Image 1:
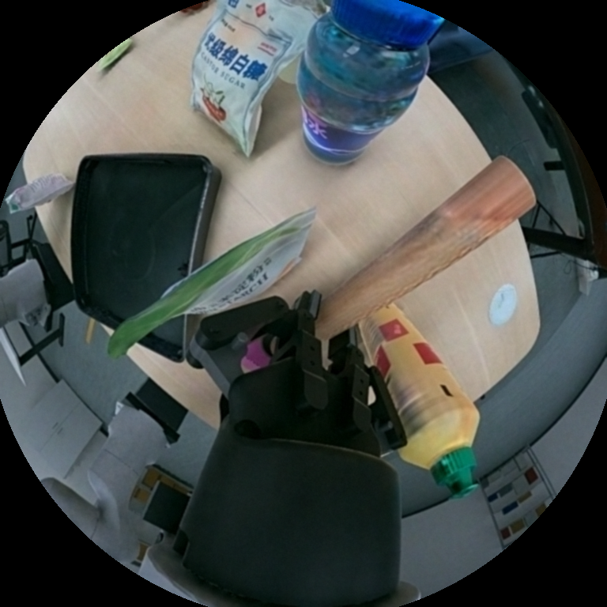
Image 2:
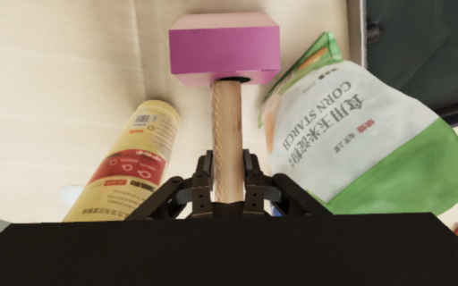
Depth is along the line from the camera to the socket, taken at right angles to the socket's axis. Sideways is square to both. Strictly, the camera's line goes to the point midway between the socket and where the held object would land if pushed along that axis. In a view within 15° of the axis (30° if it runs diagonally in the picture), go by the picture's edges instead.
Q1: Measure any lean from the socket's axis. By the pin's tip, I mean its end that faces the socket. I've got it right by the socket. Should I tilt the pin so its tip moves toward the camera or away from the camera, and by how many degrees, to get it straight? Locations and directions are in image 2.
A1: Tip away from the camera, 4°

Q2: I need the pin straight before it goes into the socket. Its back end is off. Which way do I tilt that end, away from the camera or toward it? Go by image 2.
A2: Toward the camera.

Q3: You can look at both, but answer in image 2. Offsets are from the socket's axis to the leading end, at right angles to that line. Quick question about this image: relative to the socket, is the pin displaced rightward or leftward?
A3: It's displaced leftward.
